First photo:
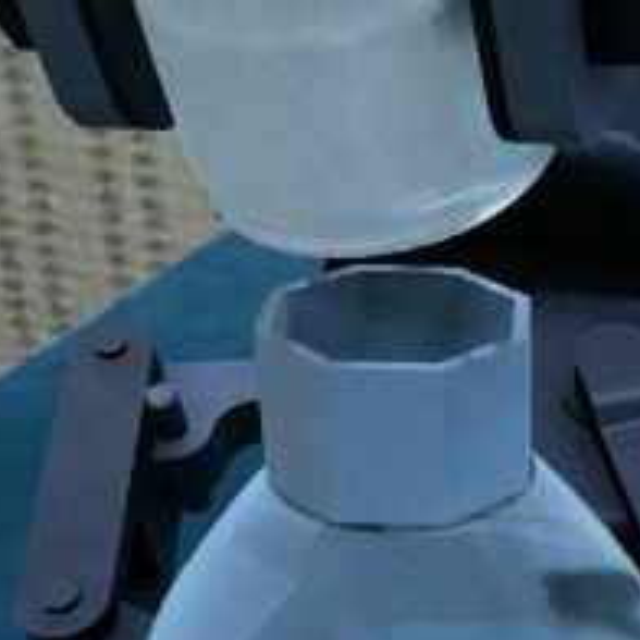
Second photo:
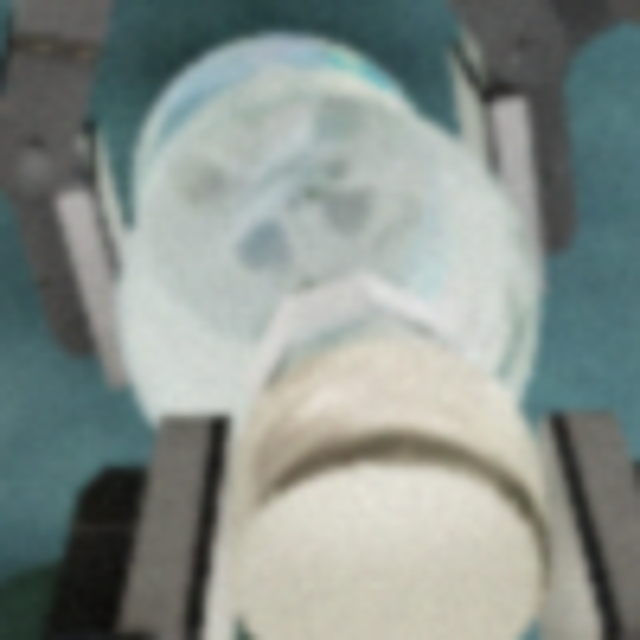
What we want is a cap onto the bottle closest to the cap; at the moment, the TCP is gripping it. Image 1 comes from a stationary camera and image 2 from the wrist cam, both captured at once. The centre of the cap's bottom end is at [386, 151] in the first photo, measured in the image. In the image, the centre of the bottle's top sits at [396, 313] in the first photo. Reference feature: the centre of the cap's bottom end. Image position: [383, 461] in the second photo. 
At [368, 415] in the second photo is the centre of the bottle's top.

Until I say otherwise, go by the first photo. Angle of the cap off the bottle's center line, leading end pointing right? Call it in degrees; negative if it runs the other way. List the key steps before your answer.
Leading end at [386, 151]
10 mm back along its center line: [354, 43]
If it were straight, that would be at [379, 29]
The difference has a component of 25.1 px left
At about 12.62 px/mm, that's 25.1 / 12.62 = 2.0 mm
Its tail end leans asin(2.0 / 10) = 12° that way, so its leading end points right
So: 12

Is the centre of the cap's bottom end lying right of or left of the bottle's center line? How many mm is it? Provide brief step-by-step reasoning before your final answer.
Leading end at [386, 151], bottle at [396, 313]
Gap along the axis ≈ 14.8 mm
Pushed straight on, it lands at [394, 314]
Its miss has a component of 1.5 px left
Scale that way ≈ 11.27 px/mm
Offset = 1.5 / 11.27 = 0.1 mm
So: Left, 0.1 mm

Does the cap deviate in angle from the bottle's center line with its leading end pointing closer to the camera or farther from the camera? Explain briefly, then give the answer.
If it were straight, the cap would be seen about 73° from end-on
It's seen about 59° from end-on
Its tail end leans 73 - 59 = 14° closer to the camera, so its leading end points farther from the camera
So: Farther
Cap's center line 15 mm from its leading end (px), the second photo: [389, 558]
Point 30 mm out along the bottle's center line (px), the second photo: [403, 513]
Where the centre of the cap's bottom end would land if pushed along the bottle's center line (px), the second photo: [367, 417]
